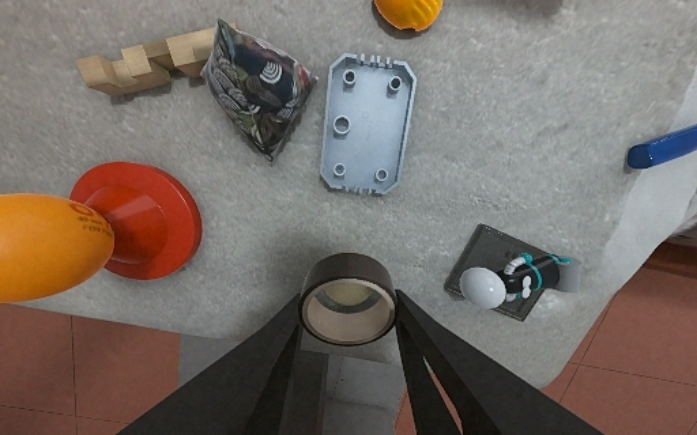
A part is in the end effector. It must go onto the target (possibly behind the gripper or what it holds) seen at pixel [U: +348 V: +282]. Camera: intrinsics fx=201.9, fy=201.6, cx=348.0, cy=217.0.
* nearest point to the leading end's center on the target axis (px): (348, 289)
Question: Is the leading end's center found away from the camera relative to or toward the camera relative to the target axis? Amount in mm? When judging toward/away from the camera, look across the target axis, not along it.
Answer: 0.5 mm toward
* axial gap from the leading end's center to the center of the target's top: 7.6 mm
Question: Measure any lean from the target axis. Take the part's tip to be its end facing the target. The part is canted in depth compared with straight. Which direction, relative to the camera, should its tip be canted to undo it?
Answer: Away from the camera
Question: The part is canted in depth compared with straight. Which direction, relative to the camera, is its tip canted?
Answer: Toward the camera
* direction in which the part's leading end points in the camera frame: [-0.01, -0.42, 0.91]
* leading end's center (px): (348, 288)
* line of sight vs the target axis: 29 deg
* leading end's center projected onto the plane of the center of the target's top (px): (348, 281)
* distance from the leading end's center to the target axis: 0.6 mm
